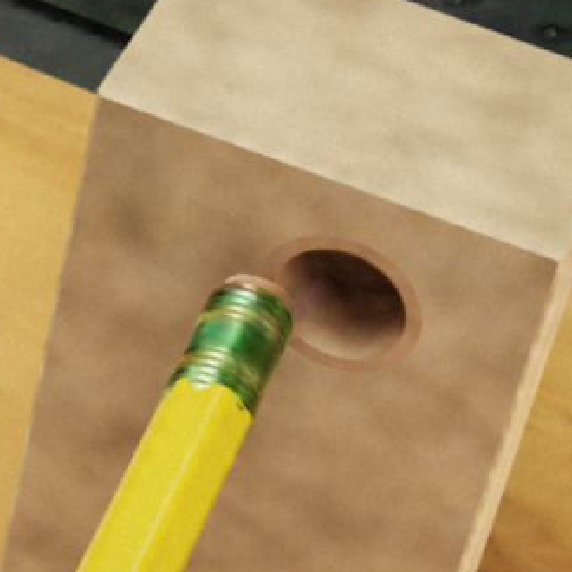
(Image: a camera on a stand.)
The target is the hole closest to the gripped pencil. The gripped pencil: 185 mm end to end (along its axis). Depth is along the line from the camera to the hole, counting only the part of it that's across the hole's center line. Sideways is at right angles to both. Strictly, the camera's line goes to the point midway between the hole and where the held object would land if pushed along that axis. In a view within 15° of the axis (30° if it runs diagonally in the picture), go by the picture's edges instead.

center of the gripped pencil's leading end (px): [263, 291]
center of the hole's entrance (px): [339, 304]
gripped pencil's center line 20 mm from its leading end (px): [200, 423]
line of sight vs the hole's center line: 38°
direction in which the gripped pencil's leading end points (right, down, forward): [0.26, -0.64, 0.73]
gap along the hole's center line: 10.9 mm
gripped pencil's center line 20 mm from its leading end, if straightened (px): [198, 409]
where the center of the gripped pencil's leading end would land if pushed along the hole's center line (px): [296, 231]
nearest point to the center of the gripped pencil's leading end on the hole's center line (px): [308, 365]
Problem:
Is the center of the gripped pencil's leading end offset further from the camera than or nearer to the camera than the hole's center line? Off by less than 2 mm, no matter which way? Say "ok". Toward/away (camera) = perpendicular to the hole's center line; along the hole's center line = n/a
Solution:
nearer
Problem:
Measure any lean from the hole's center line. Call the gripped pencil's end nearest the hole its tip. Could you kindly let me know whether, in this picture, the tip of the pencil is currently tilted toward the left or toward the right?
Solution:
The tip is tilted toward the left.
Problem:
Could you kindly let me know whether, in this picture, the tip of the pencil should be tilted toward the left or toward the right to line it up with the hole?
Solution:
The tip should be tilted toward the right.
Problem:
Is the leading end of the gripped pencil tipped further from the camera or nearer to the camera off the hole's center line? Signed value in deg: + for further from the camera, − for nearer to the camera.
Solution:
-4
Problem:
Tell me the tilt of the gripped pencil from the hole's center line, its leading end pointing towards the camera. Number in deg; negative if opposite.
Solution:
4
